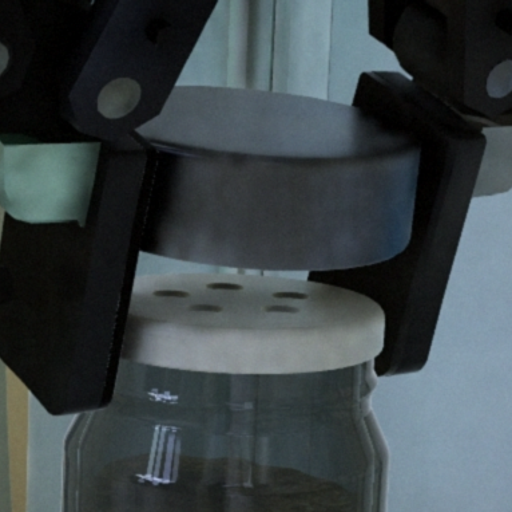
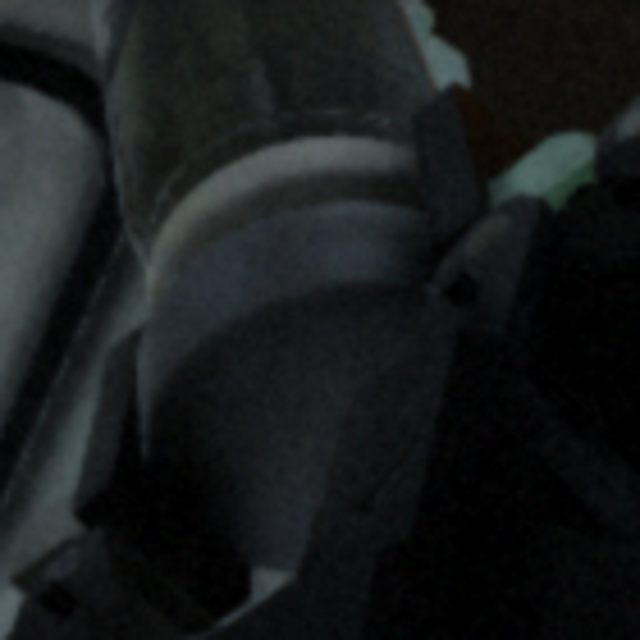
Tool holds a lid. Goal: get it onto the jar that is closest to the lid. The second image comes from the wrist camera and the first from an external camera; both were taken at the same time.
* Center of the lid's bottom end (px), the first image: (241, 225)
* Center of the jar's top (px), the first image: (234, 298)
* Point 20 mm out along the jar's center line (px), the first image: (240, 144)
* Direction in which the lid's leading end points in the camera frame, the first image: [-0.11, 0.96, 0.27]
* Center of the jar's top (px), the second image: (322, 297)
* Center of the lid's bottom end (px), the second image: (334, 357)
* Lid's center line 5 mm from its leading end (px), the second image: (340, 387)
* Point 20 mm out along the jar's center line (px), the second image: (359, 424)
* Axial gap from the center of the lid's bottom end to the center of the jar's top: 9.5 mm
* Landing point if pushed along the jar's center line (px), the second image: (318, 299)
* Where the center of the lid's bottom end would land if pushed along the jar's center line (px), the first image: (238, 298)

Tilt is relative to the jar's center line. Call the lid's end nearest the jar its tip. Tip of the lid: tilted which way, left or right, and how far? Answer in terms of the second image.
3° to the right

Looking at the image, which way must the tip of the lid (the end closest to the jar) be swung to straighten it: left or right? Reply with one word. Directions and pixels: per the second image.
left

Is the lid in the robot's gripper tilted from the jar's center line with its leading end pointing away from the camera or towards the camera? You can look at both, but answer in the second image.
Away

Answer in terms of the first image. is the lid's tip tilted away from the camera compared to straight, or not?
yes

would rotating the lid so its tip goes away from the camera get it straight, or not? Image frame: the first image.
no
